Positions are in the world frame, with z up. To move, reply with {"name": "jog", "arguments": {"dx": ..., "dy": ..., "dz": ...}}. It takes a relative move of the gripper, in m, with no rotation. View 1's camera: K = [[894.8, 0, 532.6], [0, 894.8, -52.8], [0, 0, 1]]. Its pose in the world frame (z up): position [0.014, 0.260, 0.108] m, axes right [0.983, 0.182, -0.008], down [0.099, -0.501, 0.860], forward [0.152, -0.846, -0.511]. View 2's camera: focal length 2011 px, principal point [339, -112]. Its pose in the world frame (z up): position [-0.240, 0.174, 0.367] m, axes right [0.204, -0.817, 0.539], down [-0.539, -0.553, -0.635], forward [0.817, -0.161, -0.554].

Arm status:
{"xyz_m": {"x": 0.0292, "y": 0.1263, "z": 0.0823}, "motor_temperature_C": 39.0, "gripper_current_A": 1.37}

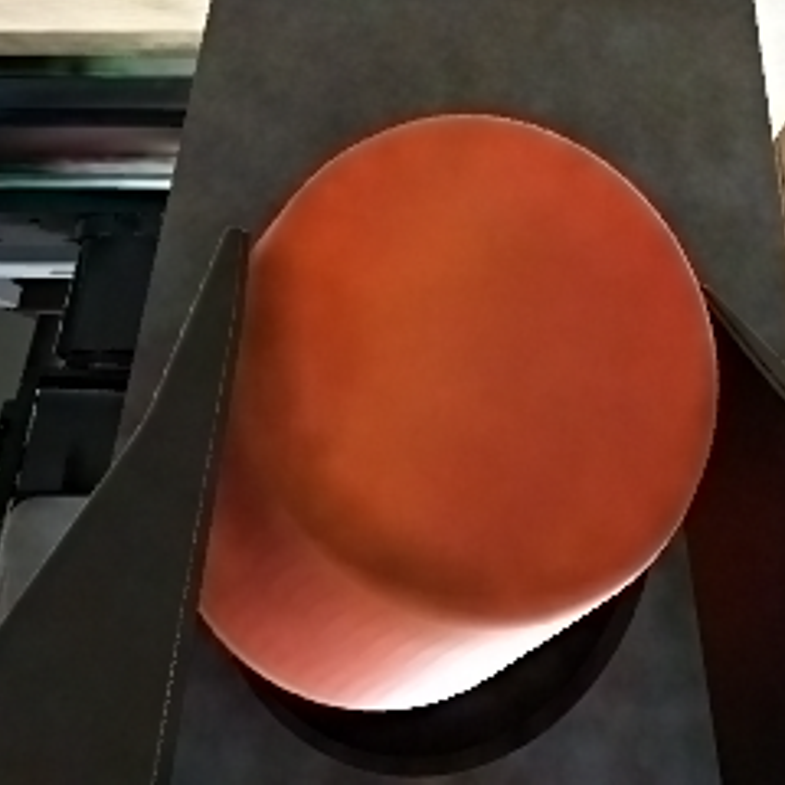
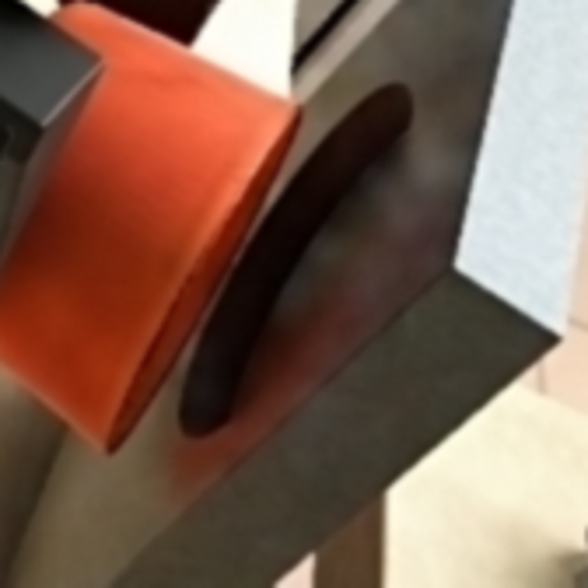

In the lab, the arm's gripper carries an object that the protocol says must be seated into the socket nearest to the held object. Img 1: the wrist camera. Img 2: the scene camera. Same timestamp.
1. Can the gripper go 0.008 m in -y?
{"name": "jog", "arguments": {"dx": 0.0000, "dy": -0.0080, "dz": 0.0000}}
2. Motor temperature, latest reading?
39.0 C
